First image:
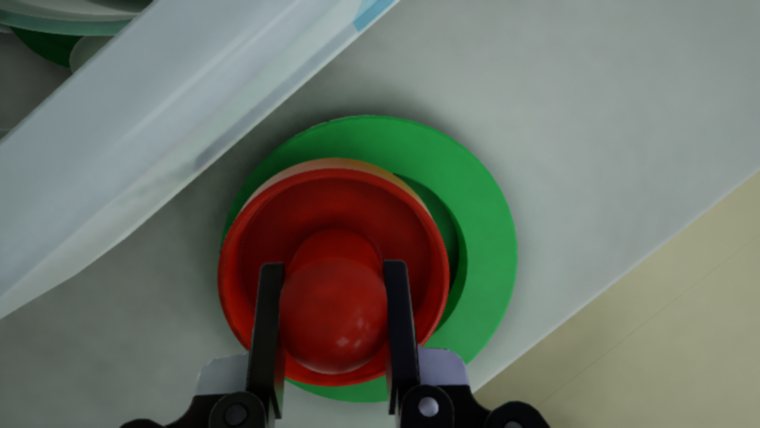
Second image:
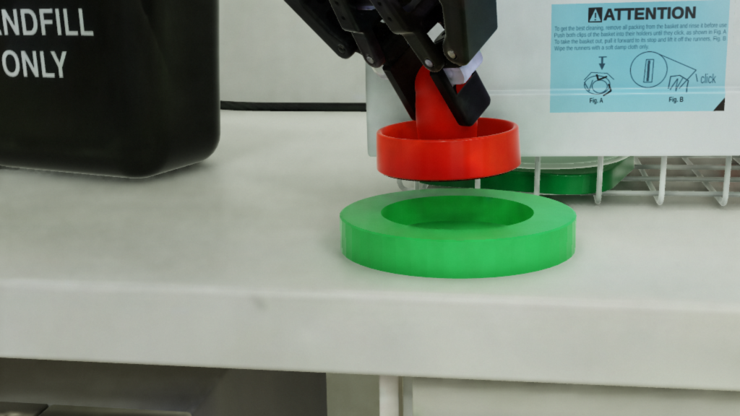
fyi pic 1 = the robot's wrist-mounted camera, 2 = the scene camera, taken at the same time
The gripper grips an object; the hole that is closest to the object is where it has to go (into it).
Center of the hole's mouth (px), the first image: (372, 267)
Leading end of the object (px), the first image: (336, 262)
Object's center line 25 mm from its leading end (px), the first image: (335, 289)
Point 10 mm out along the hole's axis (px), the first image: (374, 275)
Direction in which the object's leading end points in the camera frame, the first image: [-0.07, -0.24, 0.97]
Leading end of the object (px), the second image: (448, 167)
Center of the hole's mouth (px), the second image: (456, 211)
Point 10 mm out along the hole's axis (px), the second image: (456, 192)
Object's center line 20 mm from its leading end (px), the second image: (447, 129)
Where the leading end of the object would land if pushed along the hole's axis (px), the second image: (448, 204)
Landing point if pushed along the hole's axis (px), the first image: (336, 247)

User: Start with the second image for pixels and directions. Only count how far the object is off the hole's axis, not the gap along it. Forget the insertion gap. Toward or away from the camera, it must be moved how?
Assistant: Toward the camera

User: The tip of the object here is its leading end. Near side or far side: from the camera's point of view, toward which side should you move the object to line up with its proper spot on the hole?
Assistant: Near side

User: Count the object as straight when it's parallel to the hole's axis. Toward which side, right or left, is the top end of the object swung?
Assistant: left

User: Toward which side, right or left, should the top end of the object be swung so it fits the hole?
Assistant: right
